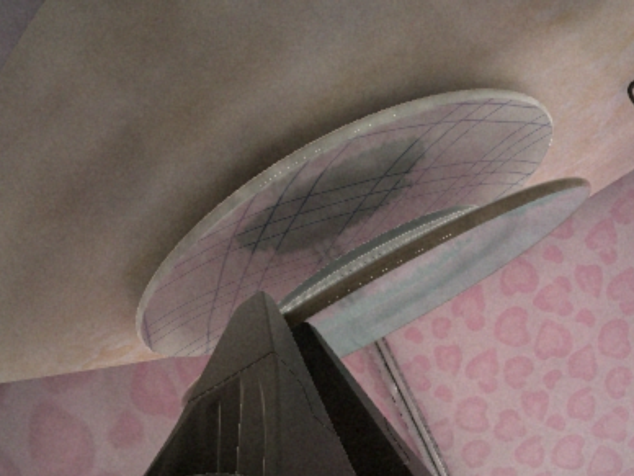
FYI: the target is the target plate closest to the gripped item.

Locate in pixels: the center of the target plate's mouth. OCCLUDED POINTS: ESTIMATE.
(362, 256)

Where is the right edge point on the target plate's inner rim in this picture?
(538, 162)

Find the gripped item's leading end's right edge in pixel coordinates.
(480, 217)

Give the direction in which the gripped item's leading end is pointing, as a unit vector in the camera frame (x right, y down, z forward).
[-0.45, -0.87, 0.19]

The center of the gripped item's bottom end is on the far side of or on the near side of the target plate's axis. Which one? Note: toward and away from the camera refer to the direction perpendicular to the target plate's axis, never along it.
near side

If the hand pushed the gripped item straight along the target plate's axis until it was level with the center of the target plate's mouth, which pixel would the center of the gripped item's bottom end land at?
(359, 248)

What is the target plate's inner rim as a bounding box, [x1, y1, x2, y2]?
[147, 102, 547, 354]

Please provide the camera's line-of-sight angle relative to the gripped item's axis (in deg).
78.6

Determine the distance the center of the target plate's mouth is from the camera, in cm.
23.4 cm

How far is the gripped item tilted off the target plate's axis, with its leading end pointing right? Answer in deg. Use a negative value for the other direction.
-0.5

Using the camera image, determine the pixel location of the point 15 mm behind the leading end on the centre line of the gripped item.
(388, 301)

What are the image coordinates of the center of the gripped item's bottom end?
(374, 275)

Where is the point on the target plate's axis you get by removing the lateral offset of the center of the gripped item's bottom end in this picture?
(376, 282)

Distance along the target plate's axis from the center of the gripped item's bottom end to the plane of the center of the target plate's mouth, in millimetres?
16.6 mm

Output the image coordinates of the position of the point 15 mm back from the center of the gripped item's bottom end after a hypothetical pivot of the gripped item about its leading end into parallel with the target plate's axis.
(388, 301)
